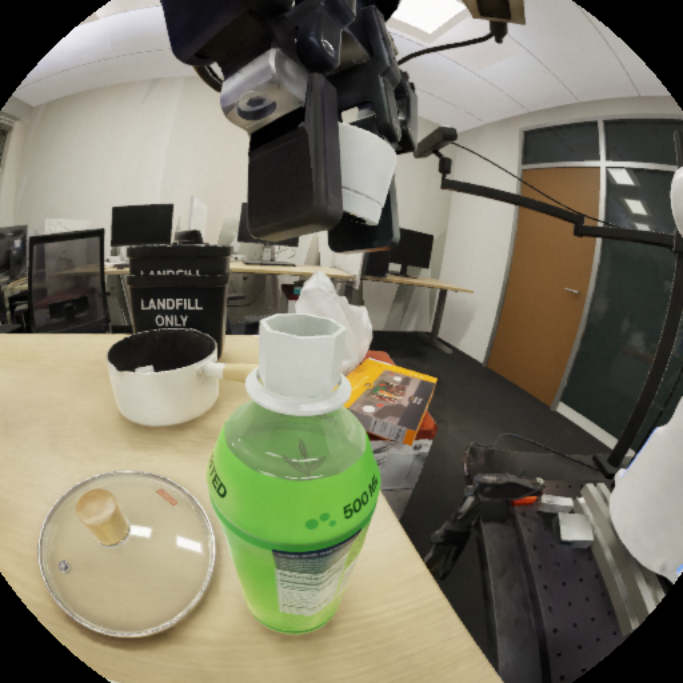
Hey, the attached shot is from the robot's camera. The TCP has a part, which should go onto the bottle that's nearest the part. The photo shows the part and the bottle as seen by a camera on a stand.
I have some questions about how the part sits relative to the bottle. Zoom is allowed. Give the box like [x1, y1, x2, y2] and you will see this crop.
[220, 110, 530, 420]
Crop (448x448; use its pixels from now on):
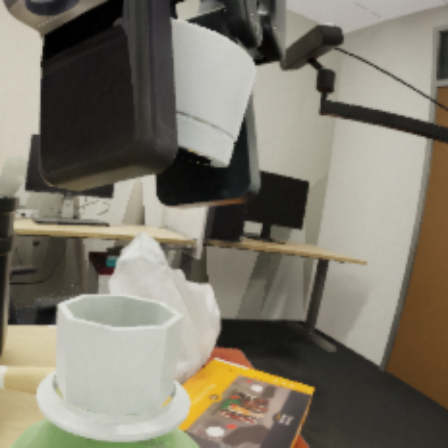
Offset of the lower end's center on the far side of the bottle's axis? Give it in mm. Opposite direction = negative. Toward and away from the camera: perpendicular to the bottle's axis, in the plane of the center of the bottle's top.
0.7
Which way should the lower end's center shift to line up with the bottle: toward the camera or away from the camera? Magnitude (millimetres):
Toward, 0.7 mm
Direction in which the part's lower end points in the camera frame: [-0.28, 0.90, 0.33]
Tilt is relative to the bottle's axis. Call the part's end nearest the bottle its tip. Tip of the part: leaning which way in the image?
Left
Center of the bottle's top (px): (119,309)
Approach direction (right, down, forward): [-0.12, 0.94, 0.32]
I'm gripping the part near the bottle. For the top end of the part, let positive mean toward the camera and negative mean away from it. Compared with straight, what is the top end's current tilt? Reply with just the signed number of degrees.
2
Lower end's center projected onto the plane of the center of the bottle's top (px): (131,309)
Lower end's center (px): (149,146)
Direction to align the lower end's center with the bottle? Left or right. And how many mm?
Left, 2.3 mm
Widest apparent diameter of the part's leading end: 161 px
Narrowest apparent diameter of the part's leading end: 14 px
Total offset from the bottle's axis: 2.4 mm
